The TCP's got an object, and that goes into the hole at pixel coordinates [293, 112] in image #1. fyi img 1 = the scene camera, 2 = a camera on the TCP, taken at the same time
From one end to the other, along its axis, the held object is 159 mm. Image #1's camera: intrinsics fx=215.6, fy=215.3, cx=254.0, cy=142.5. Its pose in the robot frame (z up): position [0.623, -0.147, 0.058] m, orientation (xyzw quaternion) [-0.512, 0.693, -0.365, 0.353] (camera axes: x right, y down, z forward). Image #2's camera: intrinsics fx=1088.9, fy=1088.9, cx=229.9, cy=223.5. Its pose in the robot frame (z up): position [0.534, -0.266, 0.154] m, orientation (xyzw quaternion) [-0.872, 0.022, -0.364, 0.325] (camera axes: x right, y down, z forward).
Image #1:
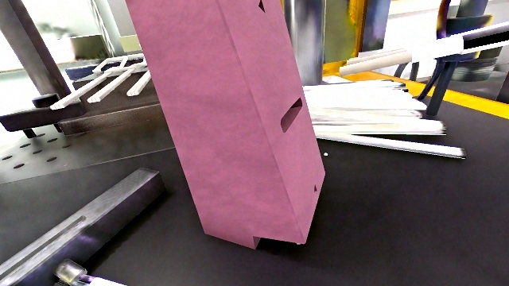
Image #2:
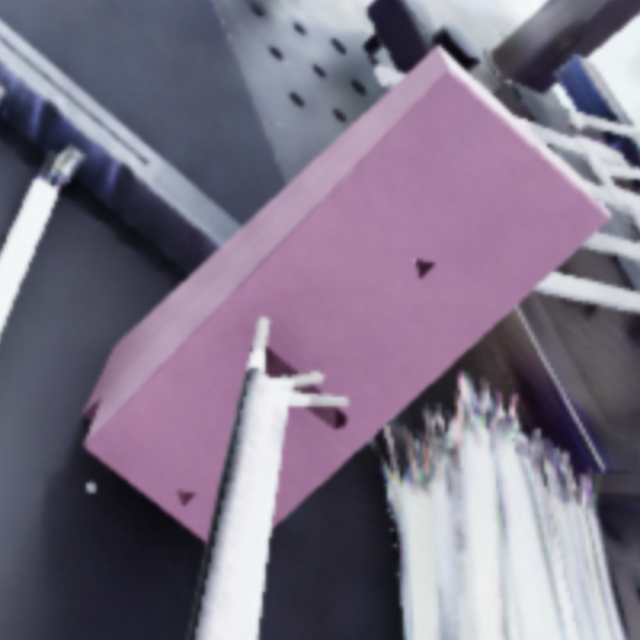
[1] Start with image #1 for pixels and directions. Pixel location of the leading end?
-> (345, 66)
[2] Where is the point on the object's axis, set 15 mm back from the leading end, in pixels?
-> (417, 49)
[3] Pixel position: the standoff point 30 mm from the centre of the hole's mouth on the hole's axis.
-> (388, 95)
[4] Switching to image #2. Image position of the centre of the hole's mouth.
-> (298, 387)
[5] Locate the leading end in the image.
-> (304, 362)
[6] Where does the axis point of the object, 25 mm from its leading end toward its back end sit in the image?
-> (298, 438)
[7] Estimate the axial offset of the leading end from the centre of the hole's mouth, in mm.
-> 21.3
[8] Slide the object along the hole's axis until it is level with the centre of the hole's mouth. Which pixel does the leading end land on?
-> (306, 313)
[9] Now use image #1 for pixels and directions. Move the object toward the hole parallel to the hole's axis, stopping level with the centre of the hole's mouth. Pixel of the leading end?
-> (272, 86)
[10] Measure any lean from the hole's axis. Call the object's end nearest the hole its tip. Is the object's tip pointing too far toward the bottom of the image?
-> No
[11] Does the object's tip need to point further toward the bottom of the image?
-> Yes
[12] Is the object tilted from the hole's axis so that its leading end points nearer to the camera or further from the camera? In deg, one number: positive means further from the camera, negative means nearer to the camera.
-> -1
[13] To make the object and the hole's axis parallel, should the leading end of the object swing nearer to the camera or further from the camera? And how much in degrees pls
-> 1 degree further
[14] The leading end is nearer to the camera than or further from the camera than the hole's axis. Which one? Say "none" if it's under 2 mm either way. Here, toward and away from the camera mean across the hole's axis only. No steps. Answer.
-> nearer
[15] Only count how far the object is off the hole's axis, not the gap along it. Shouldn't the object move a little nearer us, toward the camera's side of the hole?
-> No
